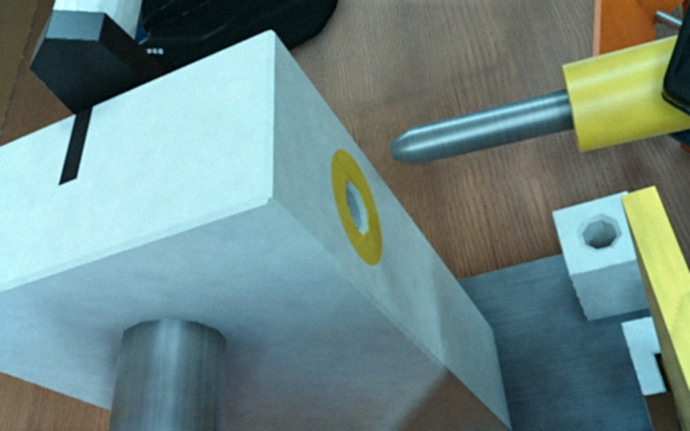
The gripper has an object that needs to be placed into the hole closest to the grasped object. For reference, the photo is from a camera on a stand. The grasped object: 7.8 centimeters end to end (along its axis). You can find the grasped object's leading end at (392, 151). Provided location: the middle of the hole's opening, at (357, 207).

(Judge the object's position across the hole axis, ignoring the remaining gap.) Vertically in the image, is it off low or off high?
High
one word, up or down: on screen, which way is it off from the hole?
up
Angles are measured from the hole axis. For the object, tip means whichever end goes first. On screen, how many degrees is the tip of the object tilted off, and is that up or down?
5°, up
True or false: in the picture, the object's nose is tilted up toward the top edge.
True
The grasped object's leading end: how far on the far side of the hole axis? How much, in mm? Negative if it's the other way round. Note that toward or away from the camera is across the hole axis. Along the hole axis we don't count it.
2
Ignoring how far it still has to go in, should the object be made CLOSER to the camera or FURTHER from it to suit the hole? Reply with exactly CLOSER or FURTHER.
CLOSER
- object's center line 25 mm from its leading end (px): (511, 122)
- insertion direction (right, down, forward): [-0.90, 0.28, 0.33]
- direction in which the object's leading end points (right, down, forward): [-0.92, 0.19, 0.33]
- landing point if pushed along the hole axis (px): (348, 166)
